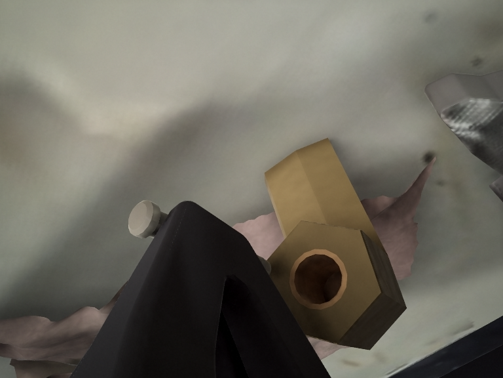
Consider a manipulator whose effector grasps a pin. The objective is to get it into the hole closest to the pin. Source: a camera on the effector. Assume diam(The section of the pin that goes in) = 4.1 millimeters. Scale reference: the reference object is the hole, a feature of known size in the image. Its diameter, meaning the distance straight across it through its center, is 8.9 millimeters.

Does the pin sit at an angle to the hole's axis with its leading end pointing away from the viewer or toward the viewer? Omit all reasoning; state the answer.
Toward
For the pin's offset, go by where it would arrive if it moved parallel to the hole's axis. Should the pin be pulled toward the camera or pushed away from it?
pulled
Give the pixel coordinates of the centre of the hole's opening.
(317, 278)
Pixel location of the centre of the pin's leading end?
(263, 270)
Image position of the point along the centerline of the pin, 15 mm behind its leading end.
(206, 245)
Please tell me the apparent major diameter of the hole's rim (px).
51
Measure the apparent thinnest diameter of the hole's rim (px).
47
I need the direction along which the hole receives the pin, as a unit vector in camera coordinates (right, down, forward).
[0.42, 0.30, 0.85]
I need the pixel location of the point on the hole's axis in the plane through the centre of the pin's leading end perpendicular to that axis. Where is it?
(312, 276)
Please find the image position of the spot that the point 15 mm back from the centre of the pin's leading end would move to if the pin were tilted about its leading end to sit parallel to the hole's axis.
(225, 254)
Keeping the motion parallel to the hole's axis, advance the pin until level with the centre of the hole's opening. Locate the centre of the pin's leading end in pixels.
(269, 272)
